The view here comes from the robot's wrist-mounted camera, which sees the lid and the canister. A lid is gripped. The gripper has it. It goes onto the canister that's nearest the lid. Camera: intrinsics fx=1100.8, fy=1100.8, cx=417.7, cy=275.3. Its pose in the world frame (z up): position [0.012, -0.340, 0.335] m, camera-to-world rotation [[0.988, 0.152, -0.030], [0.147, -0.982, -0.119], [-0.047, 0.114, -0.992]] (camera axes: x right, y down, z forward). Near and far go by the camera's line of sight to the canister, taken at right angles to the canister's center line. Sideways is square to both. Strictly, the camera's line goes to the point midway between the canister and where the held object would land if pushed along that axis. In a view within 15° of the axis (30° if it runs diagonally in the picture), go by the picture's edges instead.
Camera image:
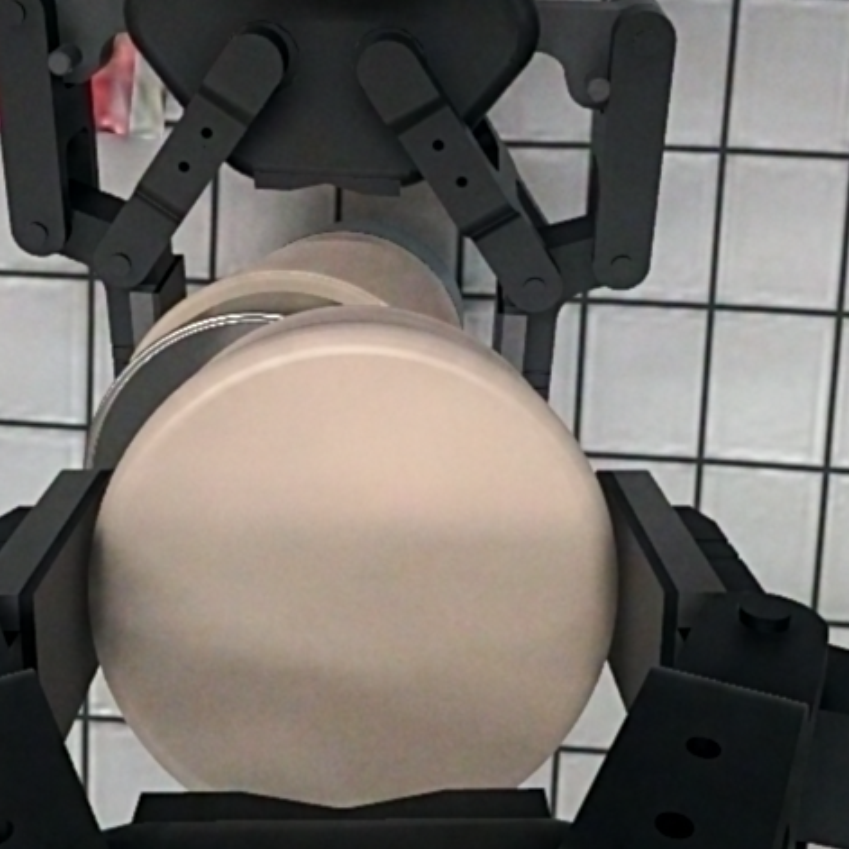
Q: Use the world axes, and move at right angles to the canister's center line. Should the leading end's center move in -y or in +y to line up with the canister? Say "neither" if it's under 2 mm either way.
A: neither

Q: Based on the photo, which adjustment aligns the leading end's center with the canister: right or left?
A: Left

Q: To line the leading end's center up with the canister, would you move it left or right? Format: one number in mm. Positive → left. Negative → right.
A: 16

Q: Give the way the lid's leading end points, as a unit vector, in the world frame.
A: [-0.08, -0.07, -0.99]

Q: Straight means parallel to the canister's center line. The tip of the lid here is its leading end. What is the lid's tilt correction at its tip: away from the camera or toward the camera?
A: The tip needs 5.2° toward the camera.

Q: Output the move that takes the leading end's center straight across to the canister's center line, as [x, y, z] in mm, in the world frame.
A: [-17.3, -1.3, 0.0]

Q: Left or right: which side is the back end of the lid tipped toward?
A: Right

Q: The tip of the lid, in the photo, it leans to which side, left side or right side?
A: left

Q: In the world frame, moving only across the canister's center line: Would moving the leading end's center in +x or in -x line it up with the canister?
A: -x
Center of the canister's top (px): [257, 488]
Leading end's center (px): [358, 523]
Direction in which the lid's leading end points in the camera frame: [-0.04, -0.05, 1.00]

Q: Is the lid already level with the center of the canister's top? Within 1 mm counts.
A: No
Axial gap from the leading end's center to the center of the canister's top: 12 mm
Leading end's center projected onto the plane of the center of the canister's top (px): [366, 498]
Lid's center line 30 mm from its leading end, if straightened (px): [333, 607]
